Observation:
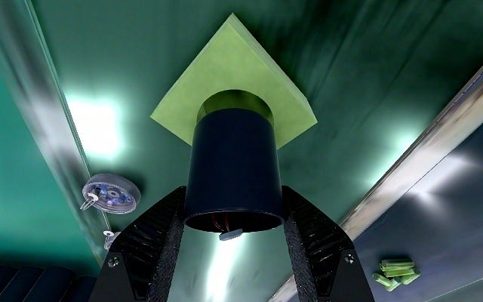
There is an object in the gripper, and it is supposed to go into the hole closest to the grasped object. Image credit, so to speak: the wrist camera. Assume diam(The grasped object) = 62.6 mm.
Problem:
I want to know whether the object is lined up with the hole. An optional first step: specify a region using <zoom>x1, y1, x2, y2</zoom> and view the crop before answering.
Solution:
<zoom>130, 30, 350, 250</zoom>
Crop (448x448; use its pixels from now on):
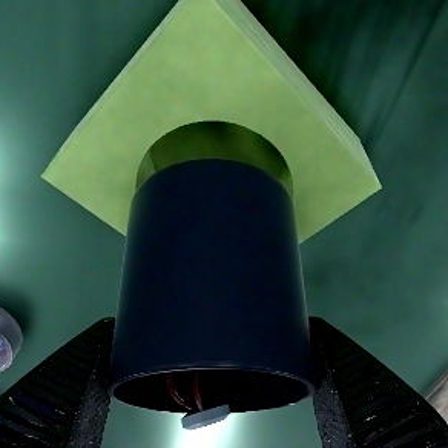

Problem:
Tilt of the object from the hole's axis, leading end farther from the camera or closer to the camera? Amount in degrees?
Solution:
closer, 19°

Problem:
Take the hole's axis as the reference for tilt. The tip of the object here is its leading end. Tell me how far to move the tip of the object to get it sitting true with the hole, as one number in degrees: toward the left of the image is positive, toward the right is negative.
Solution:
-4°

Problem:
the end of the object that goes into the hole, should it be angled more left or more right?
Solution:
right

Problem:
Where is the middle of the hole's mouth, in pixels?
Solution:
(214, 196)

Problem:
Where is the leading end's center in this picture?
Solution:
(212, 211)

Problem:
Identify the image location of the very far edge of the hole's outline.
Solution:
(208, 255)

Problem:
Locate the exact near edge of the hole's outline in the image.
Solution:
(221, 121)

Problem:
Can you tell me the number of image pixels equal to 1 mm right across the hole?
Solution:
2.5

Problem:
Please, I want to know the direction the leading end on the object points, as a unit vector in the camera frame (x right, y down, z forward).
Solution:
[-0.02, -0.86, 0.52]

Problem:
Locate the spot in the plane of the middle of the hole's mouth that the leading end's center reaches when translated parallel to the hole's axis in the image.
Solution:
(214, 197)

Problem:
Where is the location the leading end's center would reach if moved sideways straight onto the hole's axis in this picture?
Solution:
(213, 210)
